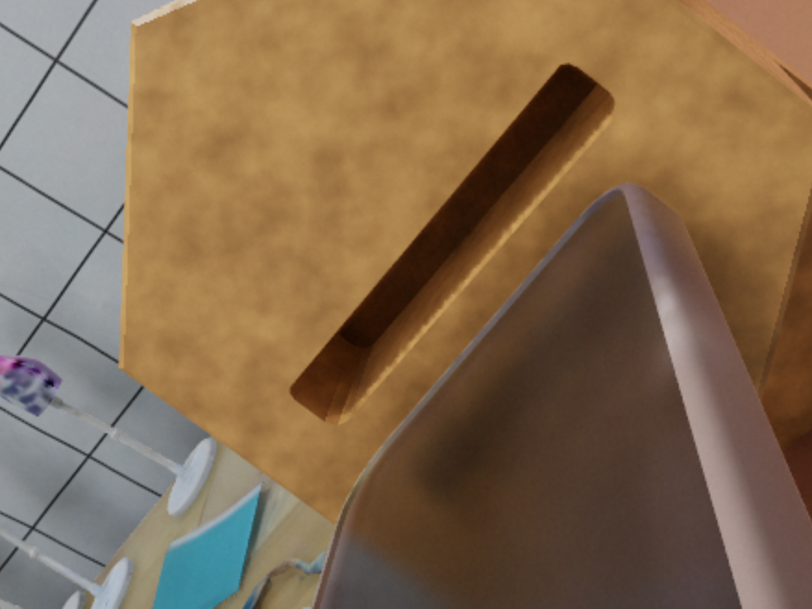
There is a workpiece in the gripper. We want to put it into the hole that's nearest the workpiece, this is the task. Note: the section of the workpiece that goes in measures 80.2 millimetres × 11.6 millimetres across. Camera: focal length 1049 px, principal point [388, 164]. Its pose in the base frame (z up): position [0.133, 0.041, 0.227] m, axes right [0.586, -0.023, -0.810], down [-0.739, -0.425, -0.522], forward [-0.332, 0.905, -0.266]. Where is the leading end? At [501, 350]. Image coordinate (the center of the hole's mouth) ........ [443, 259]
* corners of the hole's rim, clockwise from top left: [566, 58], [625, 104], [338, 431], [285, 392]
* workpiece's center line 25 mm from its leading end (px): [497, 423]
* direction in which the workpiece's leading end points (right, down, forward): [0.13, -0.27, 0.95]
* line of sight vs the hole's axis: 23.7 deg
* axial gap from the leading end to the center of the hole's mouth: 3.1 mm
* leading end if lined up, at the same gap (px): [441, 266]
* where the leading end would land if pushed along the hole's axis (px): [502, 342]
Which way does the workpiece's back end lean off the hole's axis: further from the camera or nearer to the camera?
nearer
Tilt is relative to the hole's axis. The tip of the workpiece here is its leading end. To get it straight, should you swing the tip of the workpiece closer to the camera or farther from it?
closer
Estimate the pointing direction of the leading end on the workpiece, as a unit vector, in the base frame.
[-0.04, 0.98, -0.22]
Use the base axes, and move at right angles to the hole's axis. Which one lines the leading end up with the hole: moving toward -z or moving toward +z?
+z
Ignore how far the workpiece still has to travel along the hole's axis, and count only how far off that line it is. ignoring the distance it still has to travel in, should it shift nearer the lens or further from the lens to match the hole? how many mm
nearer the lens, 13.8 mm
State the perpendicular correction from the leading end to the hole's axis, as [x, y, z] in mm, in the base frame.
[5.9, 3.7, 17.3]
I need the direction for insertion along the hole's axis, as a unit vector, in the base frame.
[0.00, 0.98, -0.21]
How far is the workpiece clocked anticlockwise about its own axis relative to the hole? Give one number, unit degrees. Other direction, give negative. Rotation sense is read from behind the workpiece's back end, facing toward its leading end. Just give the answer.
0.7
